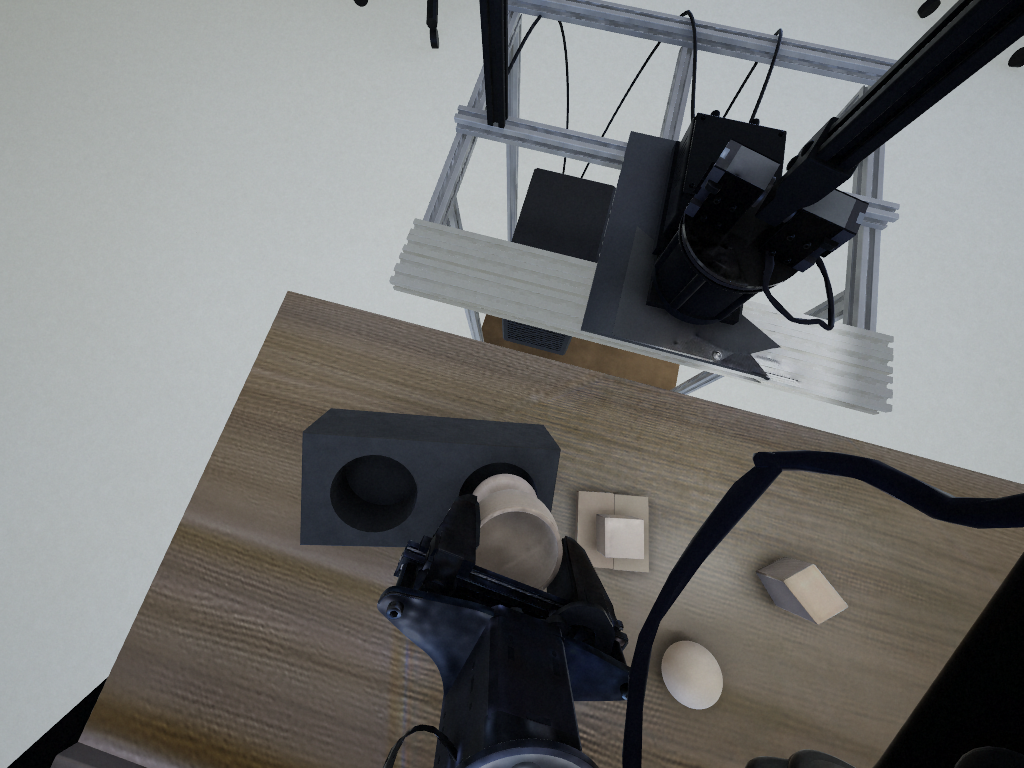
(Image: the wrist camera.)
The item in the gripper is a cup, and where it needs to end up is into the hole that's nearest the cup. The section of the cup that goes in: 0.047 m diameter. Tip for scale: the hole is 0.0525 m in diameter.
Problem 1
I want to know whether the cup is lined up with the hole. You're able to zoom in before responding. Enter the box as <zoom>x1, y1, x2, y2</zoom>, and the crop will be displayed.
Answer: <zoom>370, 420, 590, 640</zoom>
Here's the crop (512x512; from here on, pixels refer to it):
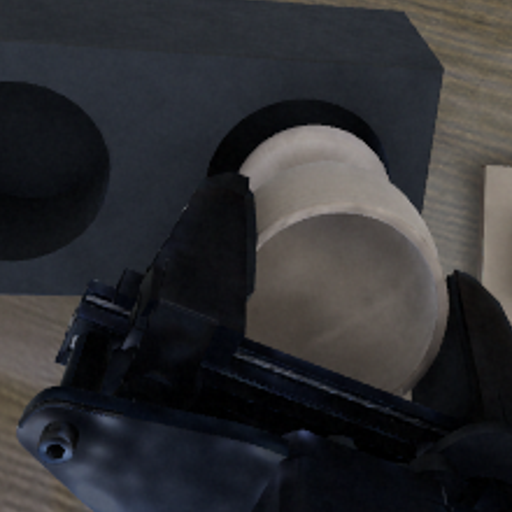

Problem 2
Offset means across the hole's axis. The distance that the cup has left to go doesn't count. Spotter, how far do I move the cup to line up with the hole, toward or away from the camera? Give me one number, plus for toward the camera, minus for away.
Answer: -2 mm

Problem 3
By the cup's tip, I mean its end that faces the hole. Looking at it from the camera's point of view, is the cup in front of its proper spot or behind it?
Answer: front

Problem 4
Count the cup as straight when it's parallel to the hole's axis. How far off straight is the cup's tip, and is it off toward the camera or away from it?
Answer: 7°, away from the camera

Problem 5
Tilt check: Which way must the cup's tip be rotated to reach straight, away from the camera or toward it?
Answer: The tip must be rotated 7° toward the camera.

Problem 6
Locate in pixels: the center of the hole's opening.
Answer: (299, 186)

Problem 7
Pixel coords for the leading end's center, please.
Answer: (311, 202)

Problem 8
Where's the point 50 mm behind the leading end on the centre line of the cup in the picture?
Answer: (331, 296)

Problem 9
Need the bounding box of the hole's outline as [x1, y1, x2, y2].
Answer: [205, 99, 389, 270]

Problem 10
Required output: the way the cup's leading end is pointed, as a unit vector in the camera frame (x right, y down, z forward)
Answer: [-0.11, -0.08, 0.99]

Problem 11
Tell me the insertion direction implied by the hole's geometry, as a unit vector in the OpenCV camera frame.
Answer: [-0.14, -0.20, 0.97]

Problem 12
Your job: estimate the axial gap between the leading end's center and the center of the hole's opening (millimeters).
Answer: 14 mm

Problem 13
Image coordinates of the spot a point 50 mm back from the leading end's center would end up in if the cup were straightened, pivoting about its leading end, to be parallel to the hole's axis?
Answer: (339, 322)

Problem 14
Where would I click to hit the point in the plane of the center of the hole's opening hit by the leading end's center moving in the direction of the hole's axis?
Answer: (305, 177)

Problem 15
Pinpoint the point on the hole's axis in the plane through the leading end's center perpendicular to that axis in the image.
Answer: (304, 211)
